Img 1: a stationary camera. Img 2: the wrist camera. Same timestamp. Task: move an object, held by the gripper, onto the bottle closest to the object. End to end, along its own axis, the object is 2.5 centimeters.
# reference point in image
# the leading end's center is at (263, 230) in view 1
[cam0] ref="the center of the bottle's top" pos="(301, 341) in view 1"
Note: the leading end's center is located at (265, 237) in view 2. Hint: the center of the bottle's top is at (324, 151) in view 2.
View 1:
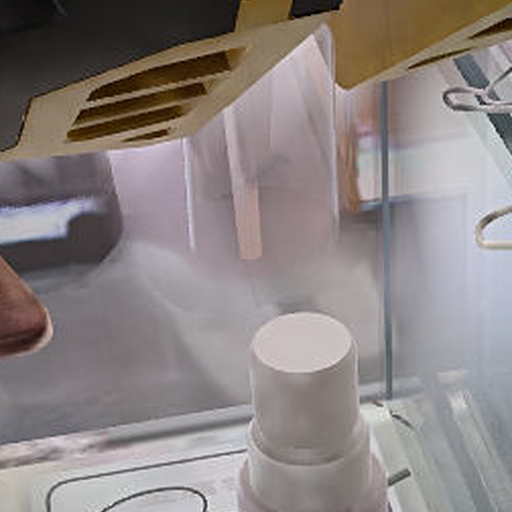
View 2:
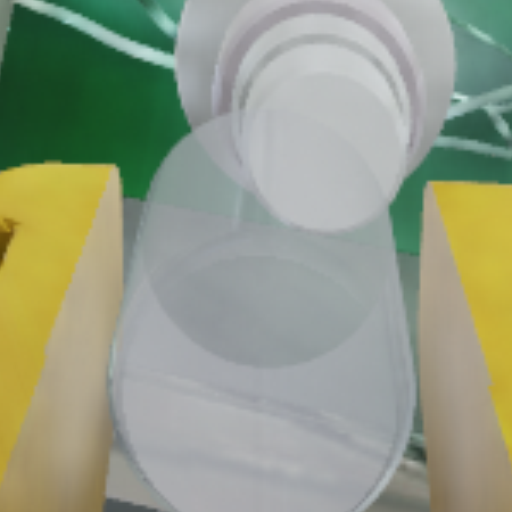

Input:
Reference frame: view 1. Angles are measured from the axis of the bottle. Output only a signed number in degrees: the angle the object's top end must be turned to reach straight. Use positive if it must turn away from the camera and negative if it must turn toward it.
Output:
4
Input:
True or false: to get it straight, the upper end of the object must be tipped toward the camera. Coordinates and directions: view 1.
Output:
False
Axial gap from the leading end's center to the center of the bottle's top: 18.2 mm
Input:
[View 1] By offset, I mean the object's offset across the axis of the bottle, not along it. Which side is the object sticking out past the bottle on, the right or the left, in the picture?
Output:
left
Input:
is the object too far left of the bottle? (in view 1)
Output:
yes
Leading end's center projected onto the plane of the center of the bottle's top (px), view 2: (268, 176)
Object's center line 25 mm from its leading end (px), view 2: (259, 397)
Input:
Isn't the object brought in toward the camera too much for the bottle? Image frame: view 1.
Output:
Yes
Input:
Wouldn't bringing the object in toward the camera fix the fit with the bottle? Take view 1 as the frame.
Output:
No
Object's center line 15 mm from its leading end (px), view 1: (257, 114)
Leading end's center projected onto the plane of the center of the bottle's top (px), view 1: (274, 360)
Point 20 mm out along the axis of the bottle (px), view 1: (292, 198)
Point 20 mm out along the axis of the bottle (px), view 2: (331, 214)
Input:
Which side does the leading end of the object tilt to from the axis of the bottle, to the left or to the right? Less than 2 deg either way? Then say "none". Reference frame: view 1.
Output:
none
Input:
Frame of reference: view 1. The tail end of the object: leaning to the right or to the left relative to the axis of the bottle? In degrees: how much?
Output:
Right, 1 deg
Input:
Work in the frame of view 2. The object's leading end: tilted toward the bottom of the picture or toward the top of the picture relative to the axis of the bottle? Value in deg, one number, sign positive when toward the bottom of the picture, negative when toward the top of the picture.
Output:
-4
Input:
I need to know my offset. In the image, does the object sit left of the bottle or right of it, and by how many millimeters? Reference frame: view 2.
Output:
Left of it, 4.2 mm
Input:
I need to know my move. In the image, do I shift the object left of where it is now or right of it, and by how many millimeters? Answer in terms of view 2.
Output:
Right of it, 4.2 mm
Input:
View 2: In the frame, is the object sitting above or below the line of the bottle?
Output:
Below
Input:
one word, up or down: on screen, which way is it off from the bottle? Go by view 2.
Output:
down
